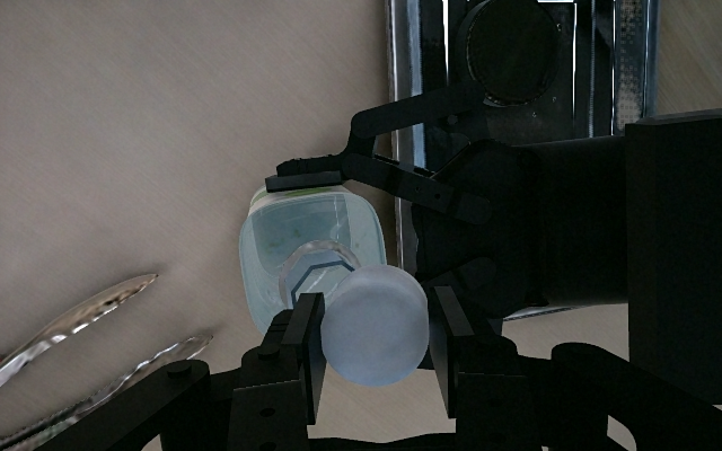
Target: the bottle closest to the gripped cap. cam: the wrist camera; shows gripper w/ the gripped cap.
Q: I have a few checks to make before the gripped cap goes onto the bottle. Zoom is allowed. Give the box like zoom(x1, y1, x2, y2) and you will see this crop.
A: zoom(220, 150, 490, 420)
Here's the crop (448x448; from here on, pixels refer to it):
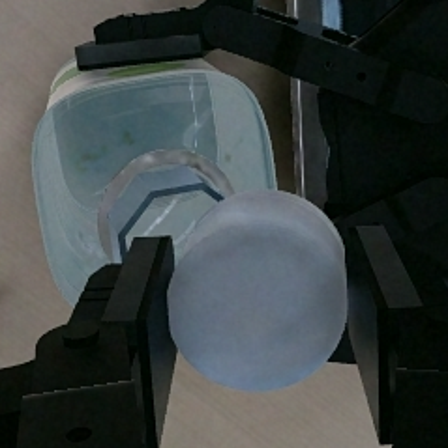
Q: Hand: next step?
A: Swing the gripped cap's rear end 16.3 degrees right and 2.5 degrees toward the top of the picture, pivoting on its leading end. Shift the gripped cap 13.6 mm left and 2.4 mm toward the top of the picture. Then slide it straight on.
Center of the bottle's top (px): [185, 248]
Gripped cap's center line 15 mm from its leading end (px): [265, 298]
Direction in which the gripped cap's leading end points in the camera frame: [0.01, -0.21, 0.98]
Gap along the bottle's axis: 8.6 mm
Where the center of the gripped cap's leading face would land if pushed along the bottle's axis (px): [251, 254]
